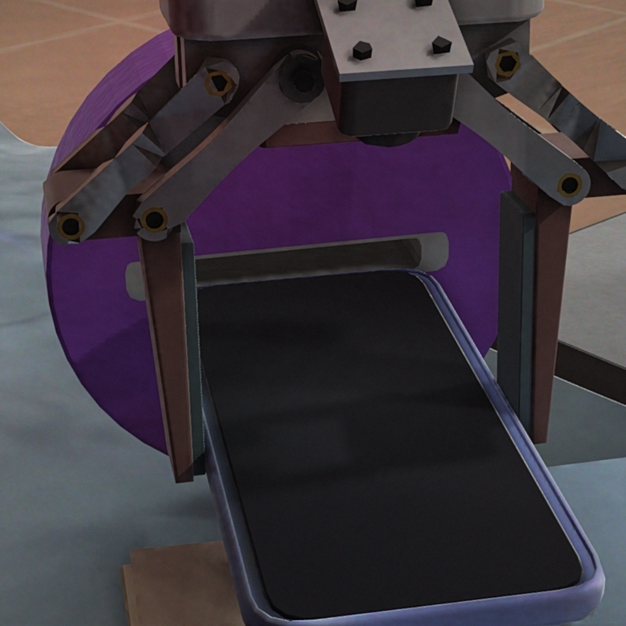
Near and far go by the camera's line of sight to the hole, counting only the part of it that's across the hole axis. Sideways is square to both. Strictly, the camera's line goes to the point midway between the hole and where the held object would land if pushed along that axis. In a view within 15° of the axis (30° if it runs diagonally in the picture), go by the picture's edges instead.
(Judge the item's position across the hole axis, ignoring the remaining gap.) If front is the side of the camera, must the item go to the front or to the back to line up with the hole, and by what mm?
To the front, 5.1 mm.
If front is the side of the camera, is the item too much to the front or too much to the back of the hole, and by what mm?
Too much to the back, 5.1 mm.
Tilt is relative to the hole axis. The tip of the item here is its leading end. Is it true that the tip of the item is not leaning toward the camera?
No
